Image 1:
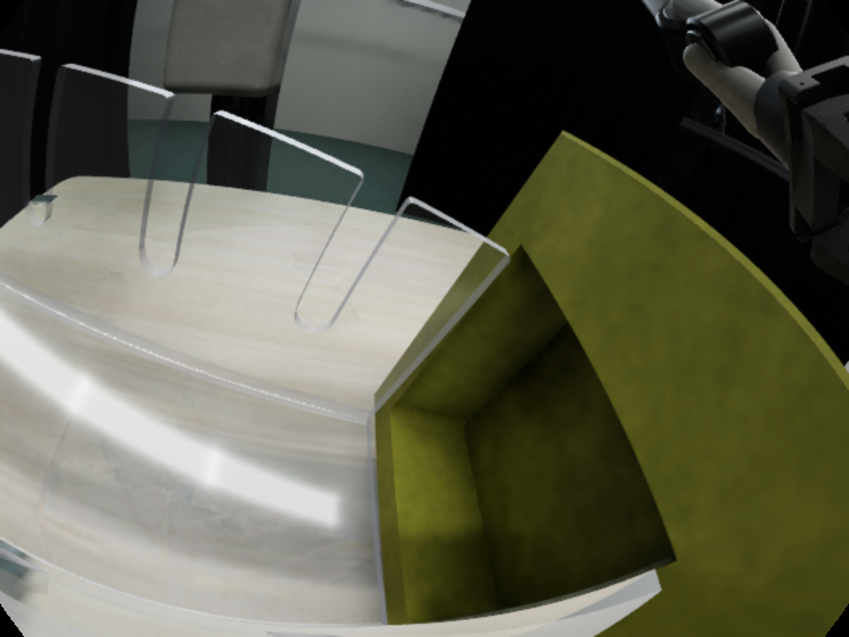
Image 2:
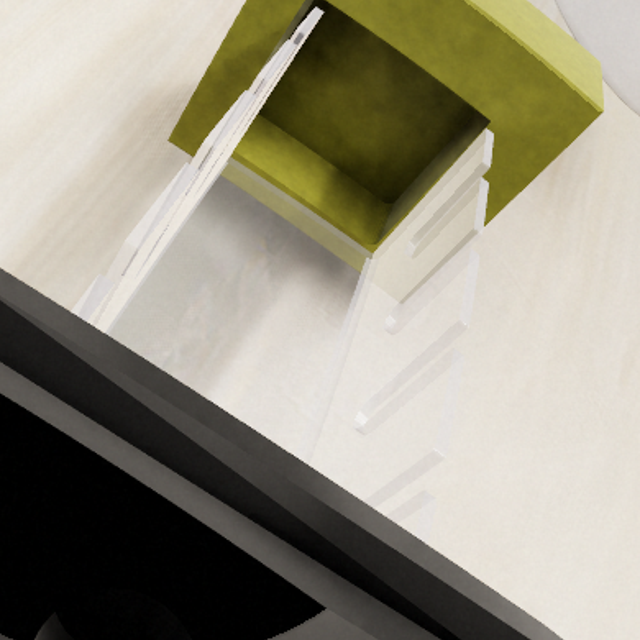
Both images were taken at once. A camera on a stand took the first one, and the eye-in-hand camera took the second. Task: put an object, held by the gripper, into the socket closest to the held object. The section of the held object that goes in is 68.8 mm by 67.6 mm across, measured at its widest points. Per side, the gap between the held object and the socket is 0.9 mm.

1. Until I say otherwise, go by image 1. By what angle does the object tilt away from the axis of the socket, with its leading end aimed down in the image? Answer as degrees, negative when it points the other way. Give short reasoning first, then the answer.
Leading end at (445, 470)
50 mm back along its center line: (185, 412)
If it were straight, that would be at (187, 415)
The difference has a component of 3.3 px up in the image
At about 6.04 px/mm, that's 3.3 / 6.04 = 0.5 mm
Its back end leans asin(0.5 / 50) = 1° that way, so its leading end points down in the image
Final answer: 1
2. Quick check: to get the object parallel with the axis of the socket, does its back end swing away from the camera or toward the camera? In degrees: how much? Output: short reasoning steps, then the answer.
Leading end at (445, 470)
50 mm back along its center line: (185, 412)
If it were straight, that would be at (187, 415)
The difference has a component of 3.3 px toward the camera
At about 0.97 px/mm, that's 3.3 / 0.97 = 3.4 mm
Its back end leans asin(3.4 / 50) = 4° that way, so its leading end points away from the camera
Final answer: away, 4°
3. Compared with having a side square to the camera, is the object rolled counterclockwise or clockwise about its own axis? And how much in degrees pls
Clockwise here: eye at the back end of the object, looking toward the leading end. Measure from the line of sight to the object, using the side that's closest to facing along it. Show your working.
Across its leading end, its midline runs from (423, 350) to (475, 633)
Square to the camera, that would run from (462, 320) to (423, 619)
So it's rolled about 28° counterclockwise
Final answer: counterclockwise, 28°
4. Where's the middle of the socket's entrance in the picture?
(466, 456)
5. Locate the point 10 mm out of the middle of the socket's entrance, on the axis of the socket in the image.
(426, 451)
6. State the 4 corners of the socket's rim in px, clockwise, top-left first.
(520, 243), (677, 560), (408, 623), (389, 409)
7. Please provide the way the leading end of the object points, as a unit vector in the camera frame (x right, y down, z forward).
[0.83, 0.33, 0.45]
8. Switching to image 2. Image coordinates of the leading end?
(350, 142)
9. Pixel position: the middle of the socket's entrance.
(346, 128)
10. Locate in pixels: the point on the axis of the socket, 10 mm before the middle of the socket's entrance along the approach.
(338, 141)
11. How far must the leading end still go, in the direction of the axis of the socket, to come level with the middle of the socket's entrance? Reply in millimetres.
5.7 mm
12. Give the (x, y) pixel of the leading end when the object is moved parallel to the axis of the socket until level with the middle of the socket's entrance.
(354, 135)
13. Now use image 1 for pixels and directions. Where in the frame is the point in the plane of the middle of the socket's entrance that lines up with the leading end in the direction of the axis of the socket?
(467, 472)
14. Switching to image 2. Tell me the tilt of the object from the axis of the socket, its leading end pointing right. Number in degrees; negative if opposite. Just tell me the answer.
-2
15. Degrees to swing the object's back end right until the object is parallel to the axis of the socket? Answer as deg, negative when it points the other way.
-2
